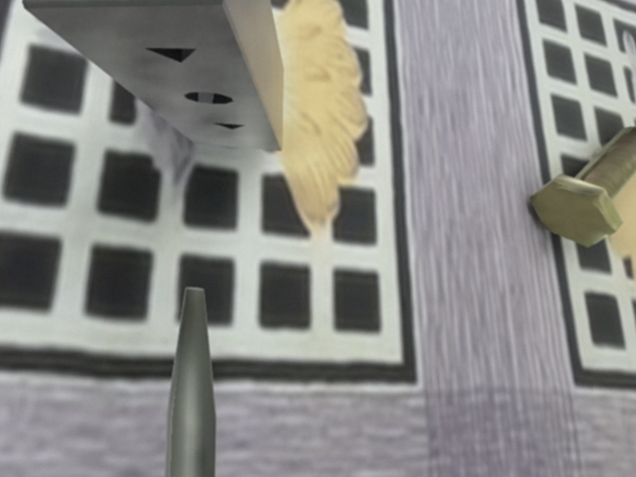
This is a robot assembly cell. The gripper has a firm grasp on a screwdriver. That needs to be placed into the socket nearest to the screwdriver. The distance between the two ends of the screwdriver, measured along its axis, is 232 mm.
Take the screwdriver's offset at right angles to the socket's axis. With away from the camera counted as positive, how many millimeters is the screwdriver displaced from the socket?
3.1 mm
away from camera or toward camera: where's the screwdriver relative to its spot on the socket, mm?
away from camera, 3.1 mm
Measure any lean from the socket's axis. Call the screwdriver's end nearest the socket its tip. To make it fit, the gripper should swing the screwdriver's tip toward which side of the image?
Right
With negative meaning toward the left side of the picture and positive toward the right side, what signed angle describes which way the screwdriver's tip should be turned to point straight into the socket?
+2°
